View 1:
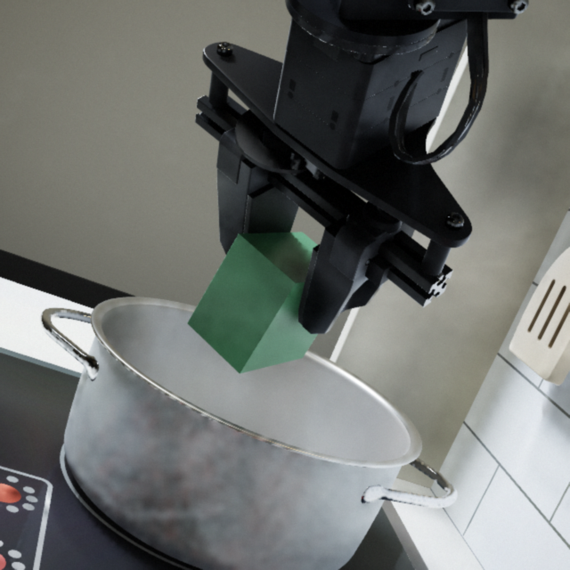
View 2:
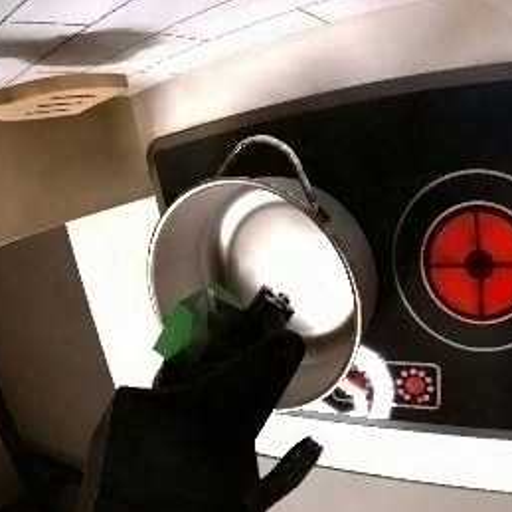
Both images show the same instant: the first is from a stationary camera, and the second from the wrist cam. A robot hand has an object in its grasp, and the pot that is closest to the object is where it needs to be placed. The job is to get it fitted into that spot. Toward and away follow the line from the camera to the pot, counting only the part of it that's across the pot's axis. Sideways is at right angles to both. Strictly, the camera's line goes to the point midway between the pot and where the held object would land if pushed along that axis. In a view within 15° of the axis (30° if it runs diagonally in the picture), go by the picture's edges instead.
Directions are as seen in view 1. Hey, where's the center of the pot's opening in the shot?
[260, 371]

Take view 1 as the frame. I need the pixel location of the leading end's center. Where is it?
[246, 341]

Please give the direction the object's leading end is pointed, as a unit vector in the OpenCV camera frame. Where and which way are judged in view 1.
[-0.49, 0.79, 0.37]

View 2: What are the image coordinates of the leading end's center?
[233, 327]

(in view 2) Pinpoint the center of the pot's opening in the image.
[240, 303]

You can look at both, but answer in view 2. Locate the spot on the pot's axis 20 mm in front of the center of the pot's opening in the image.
[217, 319]

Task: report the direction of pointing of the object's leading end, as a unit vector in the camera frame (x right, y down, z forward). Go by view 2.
[0.41, -0.28, 0.87]

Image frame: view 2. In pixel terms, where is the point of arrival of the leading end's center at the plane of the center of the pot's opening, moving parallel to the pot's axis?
[243, 320]

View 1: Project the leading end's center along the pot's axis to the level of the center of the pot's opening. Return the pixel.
[237, 363]

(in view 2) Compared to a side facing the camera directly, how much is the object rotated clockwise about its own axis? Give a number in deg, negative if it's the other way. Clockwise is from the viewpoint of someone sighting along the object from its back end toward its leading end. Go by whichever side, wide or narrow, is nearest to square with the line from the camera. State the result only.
-13.9

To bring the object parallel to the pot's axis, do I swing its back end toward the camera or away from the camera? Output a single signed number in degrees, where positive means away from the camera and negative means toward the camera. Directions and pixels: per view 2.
13.6

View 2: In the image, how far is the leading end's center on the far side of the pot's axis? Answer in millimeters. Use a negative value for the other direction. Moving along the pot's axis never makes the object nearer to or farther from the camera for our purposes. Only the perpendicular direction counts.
5

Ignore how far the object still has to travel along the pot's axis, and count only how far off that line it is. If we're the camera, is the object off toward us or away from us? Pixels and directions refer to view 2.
away from us

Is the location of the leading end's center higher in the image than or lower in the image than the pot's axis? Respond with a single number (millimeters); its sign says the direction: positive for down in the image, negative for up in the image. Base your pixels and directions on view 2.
7

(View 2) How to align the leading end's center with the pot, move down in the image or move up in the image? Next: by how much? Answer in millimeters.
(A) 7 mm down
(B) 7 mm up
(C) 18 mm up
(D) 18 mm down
B

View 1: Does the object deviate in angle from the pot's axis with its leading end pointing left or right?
left

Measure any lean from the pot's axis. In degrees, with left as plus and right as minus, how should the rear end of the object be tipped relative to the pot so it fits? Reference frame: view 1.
+8.0°
